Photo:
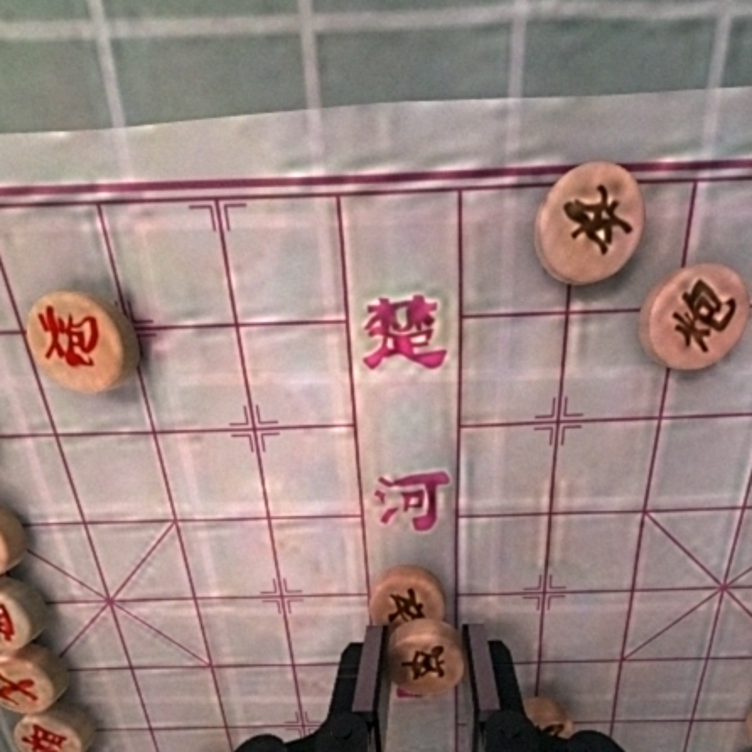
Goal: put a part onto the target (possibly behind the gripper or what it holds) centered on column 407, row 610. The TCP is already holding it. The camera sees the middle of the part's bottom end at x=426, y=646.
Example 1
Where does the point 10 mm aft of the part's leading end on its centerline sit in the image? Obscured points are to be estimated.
x=426, y=668
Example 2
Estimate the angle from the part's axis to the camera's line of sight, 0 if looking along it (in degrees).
40°
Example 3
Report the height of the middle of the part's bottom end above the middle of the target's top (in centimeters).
0.30 cm
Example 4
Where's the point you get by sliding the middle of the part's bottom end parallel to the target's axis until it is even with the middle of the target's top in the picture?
x=426, y=641
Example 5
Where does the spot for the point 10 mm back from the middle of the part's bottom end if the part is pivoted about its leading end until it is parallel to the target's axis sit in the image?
x=425, y=665
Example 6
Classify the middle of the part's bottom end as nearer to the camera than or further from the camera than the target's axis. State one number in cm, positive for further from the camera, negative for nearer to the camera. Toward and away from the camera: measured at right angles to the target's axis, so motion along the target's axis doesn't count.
1.14
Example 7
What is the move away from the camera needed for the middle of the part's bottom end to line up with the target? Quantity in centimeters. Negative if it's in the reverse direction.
-1.14
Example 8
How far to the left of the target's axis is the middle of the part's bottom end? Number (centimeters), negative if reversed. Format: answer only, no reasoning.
-0.65
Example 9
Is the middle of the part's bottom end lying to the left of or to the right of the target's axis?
Right
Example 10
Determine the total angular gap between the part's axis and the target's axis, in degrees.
5°
